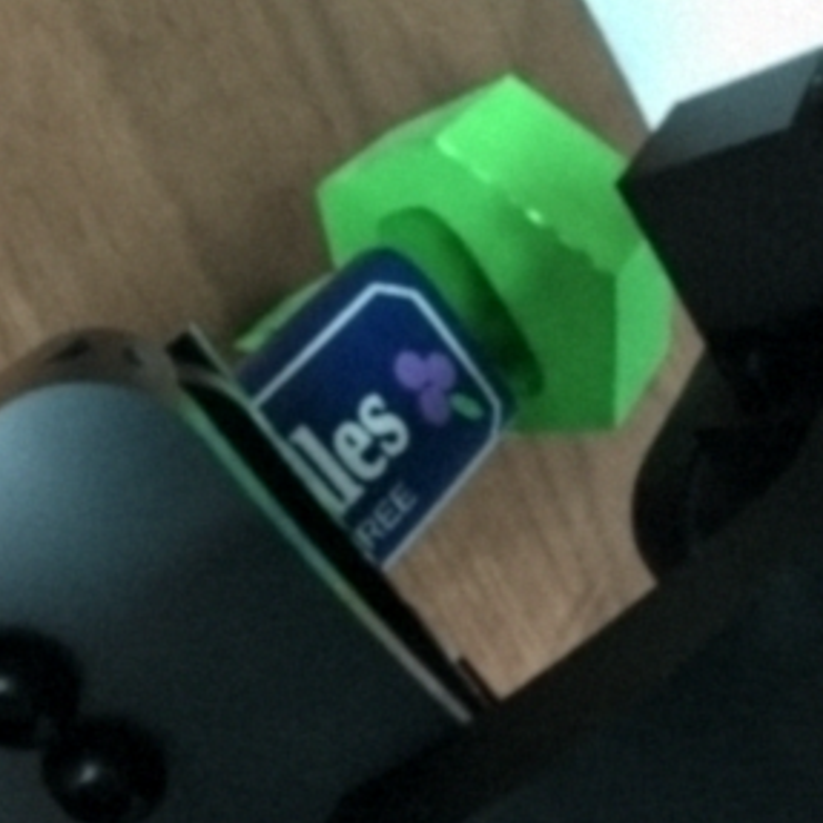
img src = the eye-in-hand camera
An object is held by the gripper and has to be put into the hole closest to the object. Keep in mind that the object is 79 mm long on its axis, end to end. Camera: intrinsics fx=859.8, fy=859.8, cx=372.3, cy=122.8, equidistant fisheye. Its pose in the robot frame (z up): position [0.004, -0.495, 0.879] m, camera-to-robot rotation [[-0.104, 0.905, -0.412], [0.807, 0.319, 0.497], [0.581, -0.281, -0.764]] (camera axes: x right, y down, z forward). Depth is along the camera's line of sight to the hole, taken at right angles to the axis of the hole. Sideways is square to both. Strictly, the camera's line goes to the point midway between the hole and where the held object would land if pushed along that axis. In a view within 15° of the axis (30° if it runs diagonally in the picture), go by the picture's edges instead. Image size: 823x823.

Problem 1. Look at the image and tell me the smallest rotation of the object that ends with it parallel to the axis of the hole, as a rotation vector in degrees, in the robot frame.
[-5, -5, -4]

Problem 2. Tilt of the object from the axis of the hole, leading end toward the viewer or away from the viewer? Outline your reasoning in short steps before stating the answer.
If it were straight, the object would be seen about 56° from end-on
It's seen about 64° from end-on
Its rear end leans 64 - 56 = 8° away from the viewer, so its leading end points toward the viewer
So: Toward

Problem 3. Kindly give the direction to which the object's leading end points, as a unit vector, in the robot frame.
[-0.78, 0.61, 0.12]

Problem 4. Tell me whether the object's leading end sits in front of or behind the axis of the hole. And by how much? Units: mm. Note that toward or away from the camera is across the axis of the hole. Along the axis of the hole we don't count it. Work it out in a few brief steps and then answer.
Leading end at x=439, y=334, hole at x=460, y=309
Gap along the axis ≈ 3.4 mm
Pushed straight in, it lands at x=450, y=323
Its miss has a component of 16.7 px away from the viewer
Scale that way ≈ 3.26 px/mm
Offset = 16.7 / 3.26 = 5.1 mm
So: 5.1 mm behind
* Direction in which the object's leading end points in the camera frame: [0.64, -0.55, 0.54]
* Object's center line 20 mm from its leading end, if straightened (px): x=368, y=406
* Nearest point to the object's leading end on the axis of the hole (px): x=449, y=321
